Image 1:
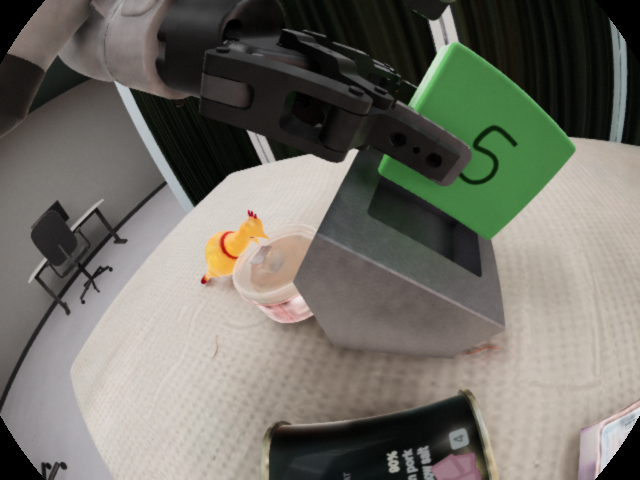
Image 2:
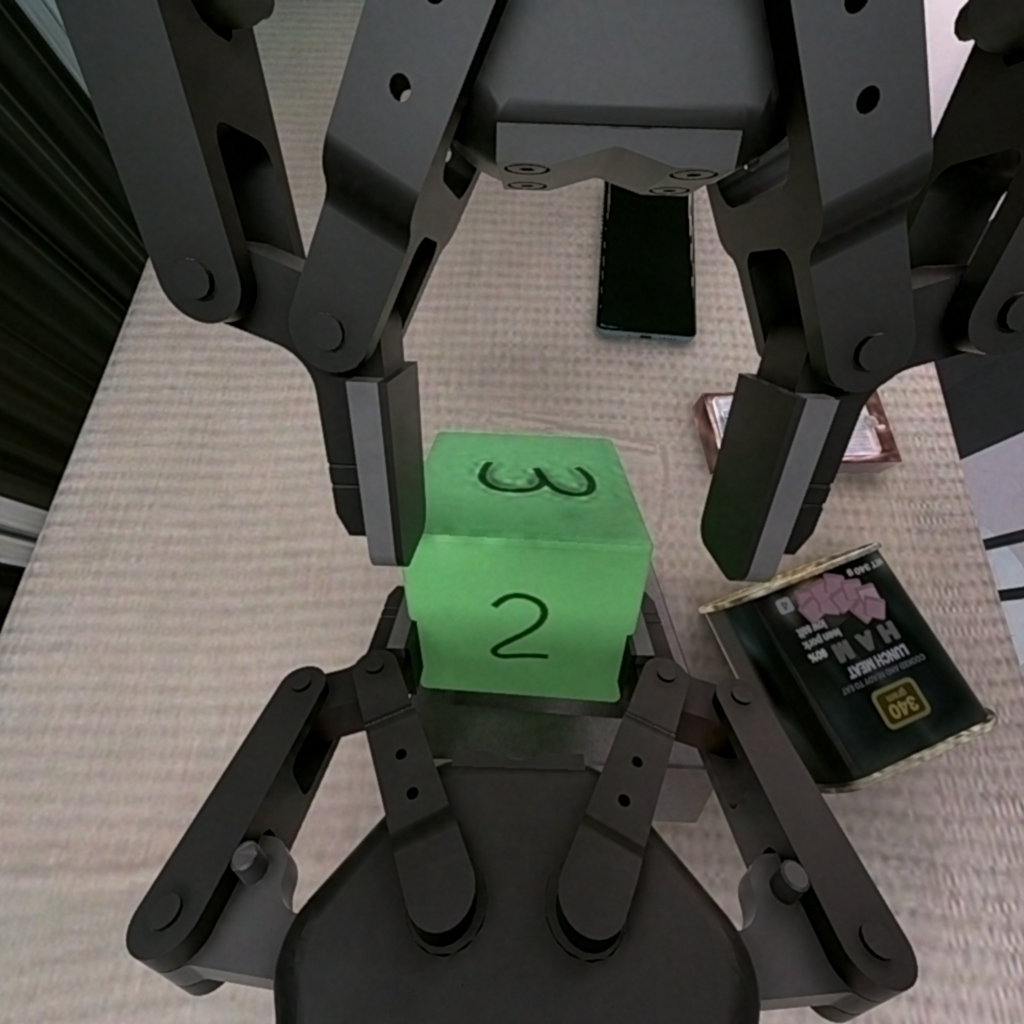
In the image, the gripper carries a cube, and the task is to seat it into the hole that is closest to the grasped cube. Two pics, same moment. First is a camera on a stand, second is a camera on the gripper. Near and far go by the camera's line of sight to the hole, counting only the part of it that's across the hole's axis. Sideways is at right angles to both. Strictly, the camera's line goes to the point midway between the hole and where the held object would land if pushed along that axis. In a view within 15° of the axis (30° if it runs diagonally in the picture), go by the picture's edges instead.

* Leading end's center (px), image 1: (438, 177)
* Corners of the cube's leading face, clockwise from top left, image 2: (448, 561), (593, 565), (620, 703), (417, 697)
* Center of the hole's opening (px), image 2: (537, 634)
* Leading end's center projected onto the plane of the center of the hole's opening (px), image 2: (519, 645)
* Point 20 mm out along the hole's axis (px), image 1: (452, 184)
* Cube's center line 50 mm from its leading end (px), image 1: (487, 111)
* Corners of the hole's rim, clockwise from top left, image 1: (385, 152), (471, 204), (486, 281), (367, 214)
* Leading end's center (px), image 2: (519, 620)
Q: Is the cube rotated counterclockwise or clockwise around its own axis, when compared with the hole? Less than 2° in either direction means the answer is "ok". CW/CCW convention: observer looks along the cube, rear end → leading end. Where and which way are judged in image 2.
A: ok
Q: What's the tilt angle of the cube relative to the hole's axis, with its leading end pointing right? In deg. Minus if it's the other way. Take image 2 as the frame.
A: 0
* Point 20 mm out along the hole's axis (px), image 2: (539, 602)
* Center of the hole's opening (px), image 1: (433, 208)
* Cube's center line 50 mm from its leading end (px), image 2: (521, 521)
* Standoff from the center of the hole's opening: 15.7 mm
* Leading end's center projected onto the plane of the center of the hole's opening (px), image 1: (424, 195)
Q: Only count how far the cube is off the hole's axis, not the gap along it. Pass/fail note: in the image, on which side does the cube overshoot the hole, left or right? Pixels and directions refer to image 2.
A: Left
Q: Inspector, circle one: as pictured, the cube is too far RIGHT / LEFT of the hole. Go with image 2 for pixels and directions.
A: Left
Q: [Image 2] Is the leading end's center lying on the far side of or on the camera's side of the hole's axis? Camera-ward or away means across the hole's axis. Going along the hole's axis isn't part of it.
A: Camera's side
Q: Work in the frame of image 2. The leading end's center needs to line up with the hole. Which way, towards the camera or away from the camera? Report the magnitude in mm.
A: Away, 6.9 mm
